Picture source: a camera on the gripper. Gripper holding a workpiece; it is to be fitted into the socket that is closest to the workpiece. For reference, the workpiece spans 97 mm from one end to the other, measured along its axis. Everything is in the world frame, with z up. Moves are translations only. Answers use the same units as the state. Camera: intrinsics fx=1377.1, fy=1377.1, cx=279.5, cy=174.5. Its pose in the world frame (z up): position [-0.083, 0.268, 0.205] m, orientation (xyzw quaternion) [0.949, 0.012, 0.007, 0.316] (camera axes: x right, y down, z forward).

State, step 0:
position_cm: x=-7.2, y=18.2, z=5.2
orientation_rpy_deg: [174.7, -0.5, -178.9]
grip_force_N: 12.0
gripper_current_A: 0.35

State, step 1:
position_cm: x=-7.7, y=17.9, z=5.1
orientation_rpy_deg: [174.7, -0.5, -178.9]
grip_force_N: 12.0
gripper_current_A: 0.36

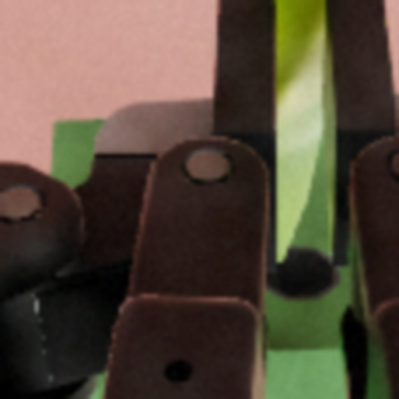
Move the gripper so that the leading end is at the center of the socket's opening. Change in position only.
x=0.3, y=-0.2, z=0.0
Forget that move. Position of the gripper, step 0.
x=-7.2, y=18.2, z=5.2
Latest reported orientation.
[174.7, -0.5, -178.9]
